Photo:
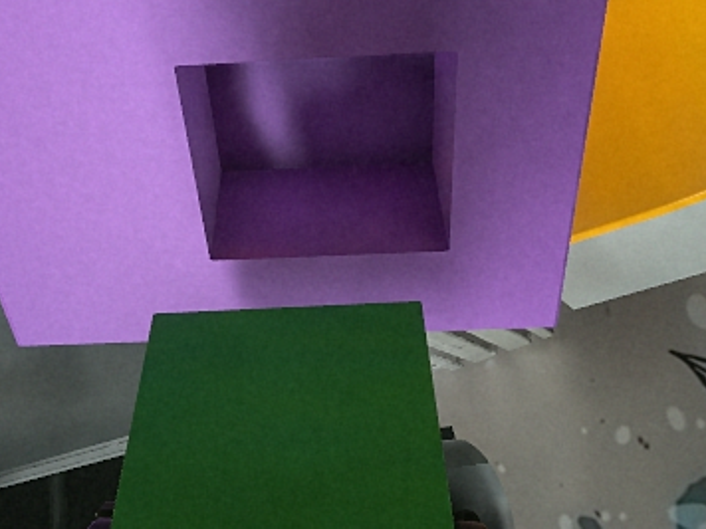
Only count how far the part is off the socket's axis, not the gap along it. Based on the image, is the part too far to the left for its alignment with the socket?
Yes

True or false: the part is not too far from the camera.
False

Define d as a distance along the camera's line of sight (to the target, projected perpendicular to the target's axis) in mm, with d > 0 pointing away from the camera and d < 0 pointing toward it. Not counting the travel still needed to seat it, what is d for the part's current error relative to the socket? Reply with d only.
21.8

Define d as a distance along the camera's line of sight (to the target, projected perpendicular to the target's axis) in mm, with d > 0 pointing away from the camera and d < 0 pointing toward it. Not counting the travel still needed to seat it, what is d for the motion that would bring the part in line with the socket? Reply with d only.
-21.8
